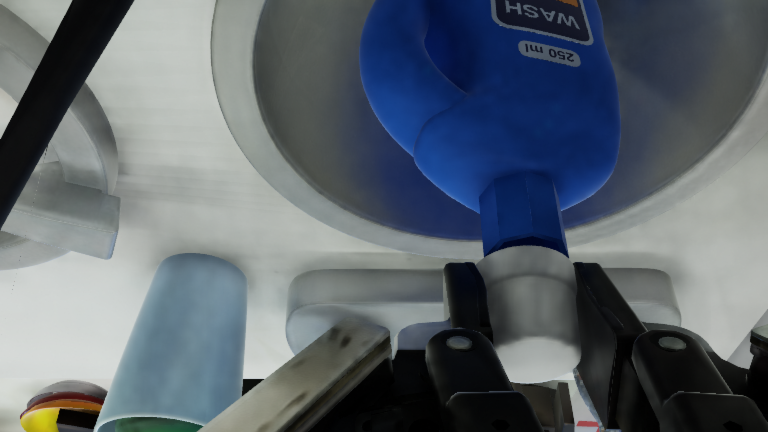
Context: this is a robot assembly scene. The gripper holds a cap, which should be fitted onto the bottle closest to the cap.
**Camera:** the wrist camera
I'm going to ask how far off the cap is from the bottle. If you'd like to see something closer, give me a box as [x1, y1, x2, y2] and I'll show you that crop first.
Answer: [420, 180, 640, 400]
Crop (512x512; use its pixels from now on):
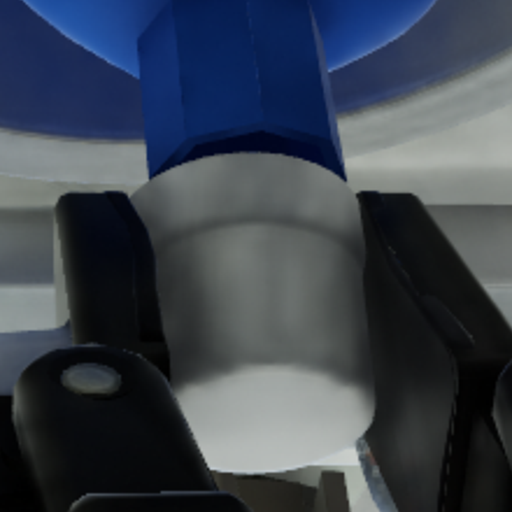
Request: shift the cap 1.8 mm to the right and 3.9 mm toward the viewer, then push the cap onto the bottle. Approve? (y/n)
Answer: No. Swing the cap's tail end 2 degrees away from the viewer, pivoting on its leading end. Then make that move, and guide it straight on.
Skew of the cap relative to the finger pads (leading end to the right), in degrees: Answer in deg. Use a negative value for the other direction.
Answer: 1
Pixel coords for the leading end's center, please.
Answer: (236, 226)
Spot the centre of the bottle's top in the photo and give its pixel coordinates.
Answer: (247, 181)
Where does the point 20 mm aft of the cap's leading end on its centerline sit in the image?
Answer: (257, 396)
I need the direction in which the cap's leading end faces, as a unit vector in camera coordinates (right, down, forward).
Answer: [0.02, -0.76, 0.65]
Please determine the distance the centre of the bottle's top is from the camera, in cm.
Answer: 17.2 cm
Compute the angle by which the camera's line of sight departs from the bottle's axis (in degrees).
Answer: 55 degrees
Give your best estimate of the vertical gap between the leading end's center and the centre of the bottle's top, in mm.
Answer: 2.7 mm
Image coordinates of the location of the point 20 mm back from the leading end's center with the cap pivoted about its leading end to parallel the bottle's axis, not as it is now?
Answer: (258, 400)
